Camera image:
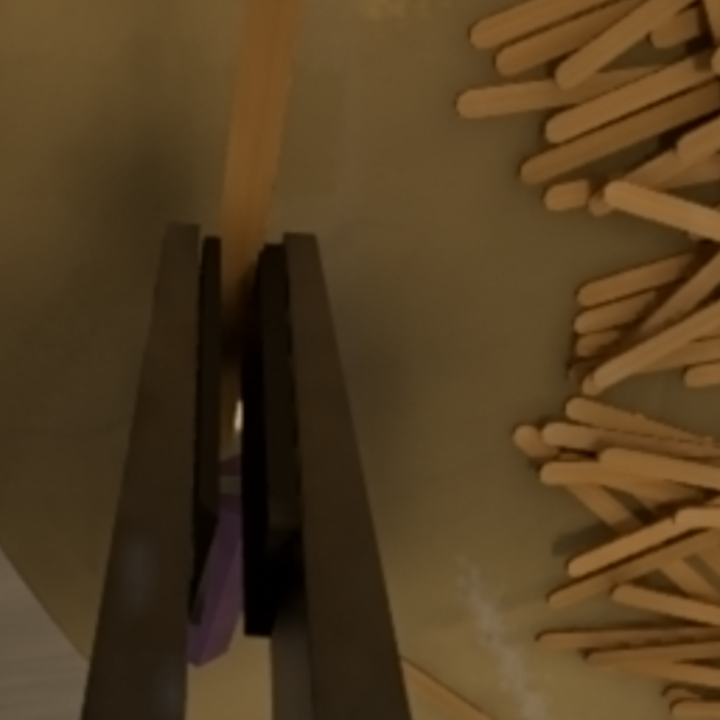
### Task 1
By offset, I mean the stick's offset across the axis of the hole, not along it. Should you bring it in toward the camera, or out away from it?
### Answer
Out away from it

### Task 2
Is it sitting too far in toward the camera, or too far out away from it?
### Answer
Too far in toward the camera

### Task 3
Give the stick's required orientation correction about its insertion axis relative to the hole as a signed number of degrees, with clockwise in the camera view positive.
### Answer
-14.9°

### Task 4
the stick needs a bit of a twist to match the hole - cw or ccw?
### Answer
ccw

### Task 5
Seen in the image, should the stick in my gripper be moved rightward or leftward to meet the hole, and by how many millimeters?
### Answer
Rightward, 6.1 mm

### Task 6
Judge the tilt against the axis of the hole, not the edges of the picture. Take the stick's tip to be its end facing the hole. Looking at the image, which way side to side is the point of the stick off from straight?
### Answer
Right

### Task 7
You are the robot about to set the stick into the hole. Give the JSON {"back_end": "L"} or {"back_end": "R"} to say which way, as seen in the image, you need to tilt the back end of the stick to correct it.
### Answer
{"back_end": "R"}

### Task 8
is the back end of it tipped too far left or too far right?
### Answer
left

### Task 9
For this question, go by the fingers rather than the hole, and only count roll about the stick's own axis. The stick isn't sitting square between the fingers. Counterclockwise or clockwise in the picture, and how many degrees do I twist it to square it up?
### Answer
Counterclockwise, 12.0°

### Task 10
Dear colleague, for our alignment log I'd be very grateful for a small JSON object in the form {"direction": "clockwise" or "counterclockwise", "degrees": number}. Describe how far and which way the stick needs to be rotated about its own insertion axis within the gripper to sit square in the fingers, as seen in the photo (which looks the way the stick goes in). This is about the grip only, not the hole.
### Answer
{"direction": "counterclockwise", "degrees": 12.0}

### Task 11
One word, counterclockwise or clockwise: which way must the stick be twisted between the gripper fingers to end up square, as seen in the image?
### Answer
counterclockwise
